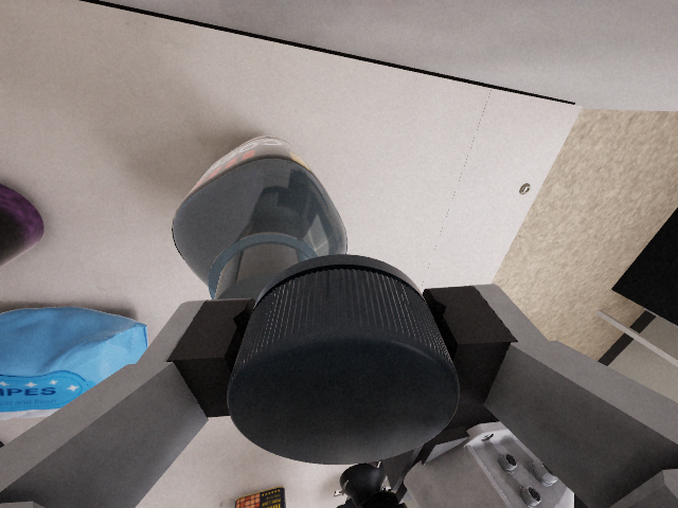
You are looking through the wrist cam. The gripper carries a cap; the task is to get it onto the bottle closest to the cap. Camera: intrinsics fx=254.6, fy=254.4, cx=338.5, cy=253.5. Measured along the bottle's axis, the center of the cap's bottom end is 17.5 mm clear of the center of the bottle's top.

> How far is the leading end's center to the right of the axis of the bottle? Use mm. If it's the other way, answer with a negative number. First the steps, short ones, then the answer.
Leading end at (340, 328), bottle at (271, 319)
Gap along the axis ≈ 17.5 mm
Pushed straight on, it lands at (325, 282)
Its miss has a component of 58.8 px right
Scale that way ≈ 3.54 px/mm
Offset = 58.8 / 3.54 = 16.6 mm
=> +16.6

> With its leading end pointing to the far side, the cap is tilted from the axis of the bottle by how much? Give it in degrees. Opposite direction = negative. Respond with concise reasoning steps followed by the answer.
If it were straight, the cap would be seen about 49° from end-on
It's seen about 47° from end-on
Its back end leans 49 - 47 = 2° to the near side, so its leading end points to the far side
=> +2

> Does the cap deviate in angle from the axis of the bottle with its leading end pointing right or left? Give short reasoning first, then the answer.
Leading end at (340, 328)
10 mm back along its center line: (342, 367)
If it were straight, that would be at (353, 366)
The difference has a component of 11.0 px left
At about 5.13 px/mm, that's 11.0 / 5.13 = 2.1 mm
Its back end leans asin(2.1 / 10) = 12° that way, so its leading end points right
=> Right

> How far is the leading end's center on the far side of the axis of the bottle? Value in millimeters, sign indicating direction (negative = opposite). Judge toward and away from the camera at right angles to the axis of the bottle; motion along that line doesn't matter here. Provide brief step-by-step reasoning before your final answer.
Leading end at (340, 328), bottle at (271, 319)
Gap along the axis ≈ 17.5 mm
Pushed straight on, it lands at (325, 282)
Its miss has a component of 25.8 px to the near side
Scale that way ≈ 2.64 px/mm
Offset = 25.8 / 2.64 = 9.8 mm
=> -9.8

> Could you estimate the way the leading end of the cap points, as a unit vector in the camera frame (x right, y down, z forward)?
[-0.03, -0.51, 0.86]
